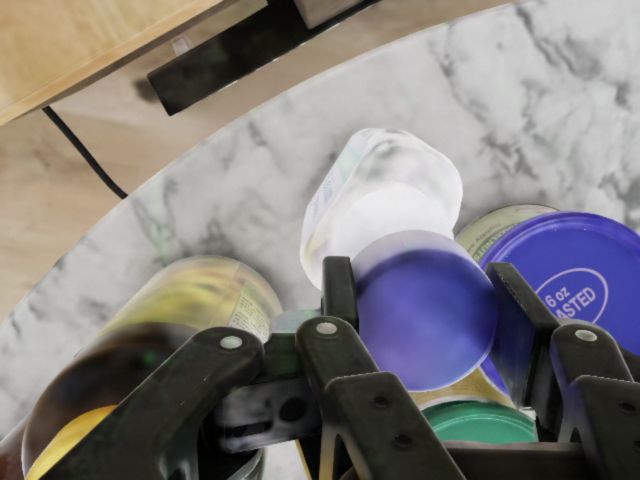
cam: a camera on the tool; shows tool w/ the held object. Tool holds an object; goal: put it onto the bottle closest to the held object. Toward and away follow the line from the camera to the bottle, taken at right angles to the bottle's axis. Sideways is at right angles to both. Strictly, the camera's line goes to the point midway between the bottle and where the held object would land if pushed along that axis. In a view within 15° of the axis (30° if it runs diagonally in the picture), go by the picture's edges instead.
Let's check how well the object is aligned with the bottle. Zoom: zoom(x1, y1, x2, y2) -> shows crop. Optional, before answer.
zoom(250, 130, 550, 430)
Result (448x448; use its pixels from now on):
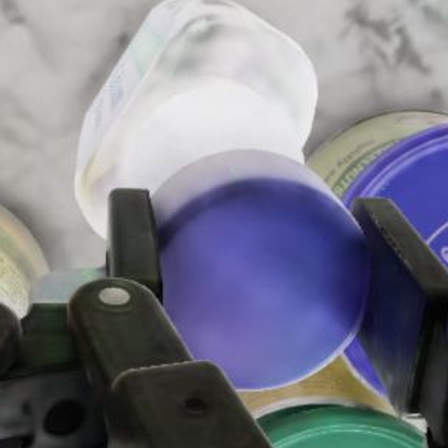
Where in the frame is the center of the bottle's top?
(214, 175)
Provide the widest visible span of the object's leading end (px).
217 px
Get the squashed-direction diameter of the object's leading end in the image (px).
192 px
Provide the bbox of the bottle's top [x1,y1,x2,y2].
[124, 86, 305, 262]
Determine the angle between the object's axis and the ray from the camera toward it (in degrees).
26 degrees
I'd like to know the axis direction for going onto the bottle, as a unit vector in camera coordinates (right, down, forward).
[0.00, -0.21, 0.98]
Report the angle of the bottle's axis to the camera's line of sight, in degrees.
14 degrees
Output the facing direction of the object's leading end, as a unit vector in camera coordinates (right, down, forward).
[-0.05, -0.31, 0.95]
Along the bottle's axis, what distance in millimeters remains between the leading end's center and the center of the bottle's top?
Hard to tell when looking along the axis: about 10 to 30 mm. A side view would help.
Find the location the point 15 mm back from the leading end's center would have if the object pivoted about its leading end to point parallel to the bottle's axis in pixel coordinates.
(251, 276)
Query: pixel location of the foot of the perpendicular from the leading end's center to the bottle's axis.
(226, 196)
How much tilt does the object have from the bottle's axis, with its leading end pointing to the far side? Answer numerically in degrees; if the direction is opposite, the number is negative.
-7
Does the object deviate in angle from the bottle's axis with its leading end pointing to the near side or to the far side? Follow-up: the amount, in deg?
near side, 7 degrees
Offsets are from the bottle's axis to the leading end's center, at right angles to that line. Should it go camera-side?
Yes.
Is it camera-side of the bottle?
No.
